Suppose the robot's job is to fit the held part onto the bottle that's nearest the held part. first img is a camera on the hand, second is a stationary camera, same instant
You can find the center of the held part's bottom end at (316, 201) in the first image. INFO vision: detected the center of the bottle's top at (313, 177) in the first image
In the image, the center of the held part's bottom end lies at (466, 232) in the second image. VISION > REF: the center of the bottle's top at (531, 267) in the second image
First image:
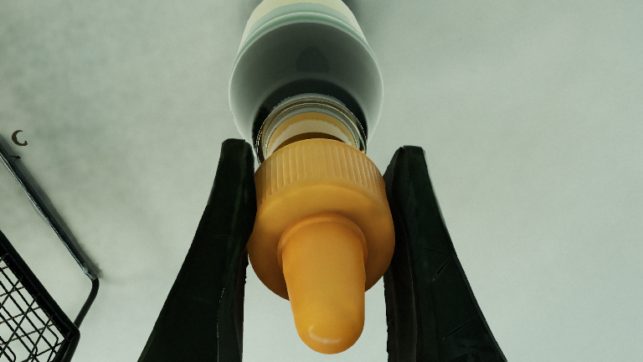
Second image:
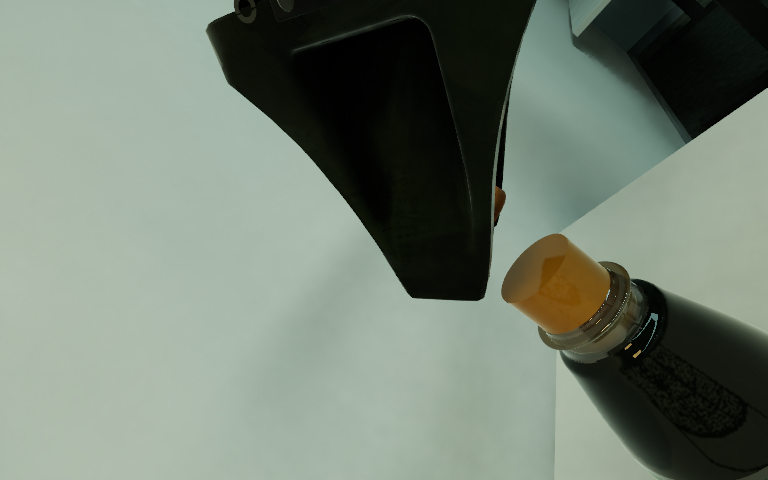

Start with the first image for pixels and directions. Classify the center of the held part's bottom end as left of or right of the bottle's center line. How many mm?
right, 0.4 mm

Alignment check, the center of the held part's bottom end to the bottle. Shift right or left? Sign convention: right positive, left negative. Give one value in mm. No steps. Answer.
-0.4

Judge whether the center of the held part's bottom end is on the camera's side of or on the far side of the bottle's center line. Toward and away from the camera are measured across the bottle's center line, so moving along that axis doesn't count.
camera's side

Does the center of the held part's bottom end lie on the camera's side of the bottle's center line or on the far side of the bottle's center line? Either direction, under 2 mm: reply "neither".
camera's side
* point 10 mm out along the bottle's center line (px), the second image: (506, 247)

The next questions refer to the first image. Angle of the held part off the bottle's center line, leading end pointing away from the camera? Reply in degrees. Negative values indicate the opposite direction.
-2

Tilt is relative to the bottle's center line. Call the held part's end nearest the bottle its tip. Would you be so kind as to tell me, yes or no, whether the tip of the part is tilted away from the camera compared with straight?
No
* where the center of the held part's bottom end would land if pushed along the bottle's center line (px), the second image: (521, 275)
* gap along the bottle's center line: 21.4 mm
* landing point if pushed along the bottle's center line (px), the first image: (313, 163)
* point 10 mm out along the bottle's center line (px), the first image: (314, 194)

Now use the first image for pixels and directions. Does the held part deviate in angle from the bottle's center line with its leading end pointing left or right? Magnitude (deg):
left, 1 degree

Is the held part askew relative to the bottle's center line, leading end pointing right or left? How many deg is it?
left, 1 degree
